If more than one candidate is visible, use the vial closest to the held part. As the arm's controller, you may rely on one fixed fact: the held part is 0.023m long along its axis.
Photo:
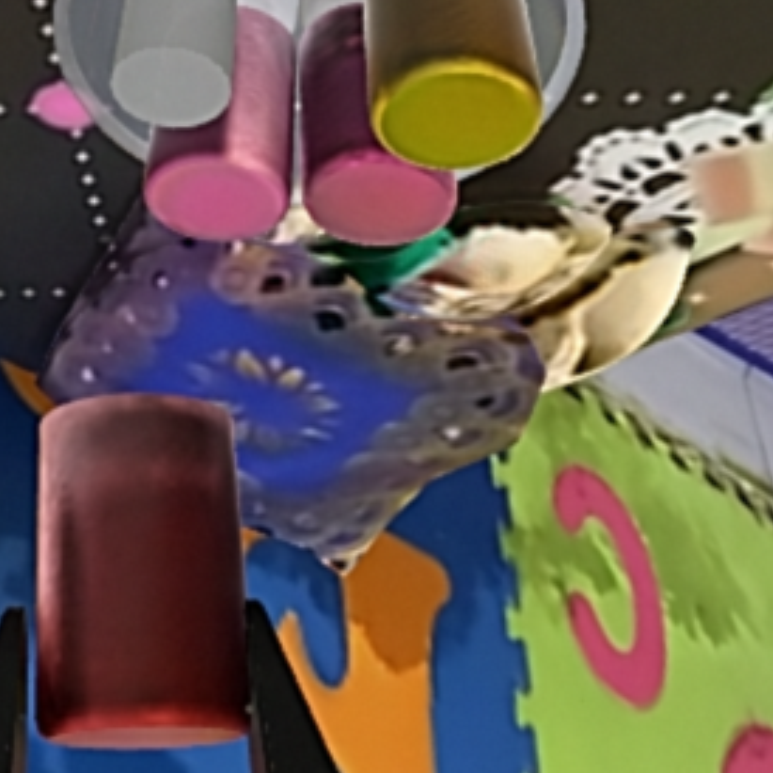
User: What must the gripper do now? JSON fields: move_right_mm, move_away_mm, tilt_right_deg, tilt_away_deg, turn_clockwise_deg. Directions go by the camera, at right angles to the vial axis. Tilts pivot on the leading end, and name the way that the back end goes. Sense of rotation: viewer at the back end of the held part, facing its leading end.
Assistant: {"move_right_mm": -0.3, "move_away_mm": -6.6, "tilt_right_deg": -8, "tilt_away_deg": -7, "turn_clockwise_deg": 0}
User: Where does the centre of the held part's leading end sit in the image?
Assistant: (136, 425)
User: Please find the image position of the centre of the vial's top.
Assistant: (170, 88)
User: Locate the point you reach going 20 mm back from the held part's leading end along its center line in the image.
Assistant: (144, 687)
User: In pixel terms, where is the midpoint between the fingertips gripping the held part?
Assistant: (141, 606)
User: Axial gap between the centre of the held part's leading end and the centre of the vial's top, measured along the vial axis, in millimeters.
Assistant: 33.5 mm
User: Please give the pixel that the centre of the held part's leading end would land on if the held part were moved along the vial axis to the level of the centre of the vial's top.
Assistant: (169, 129)
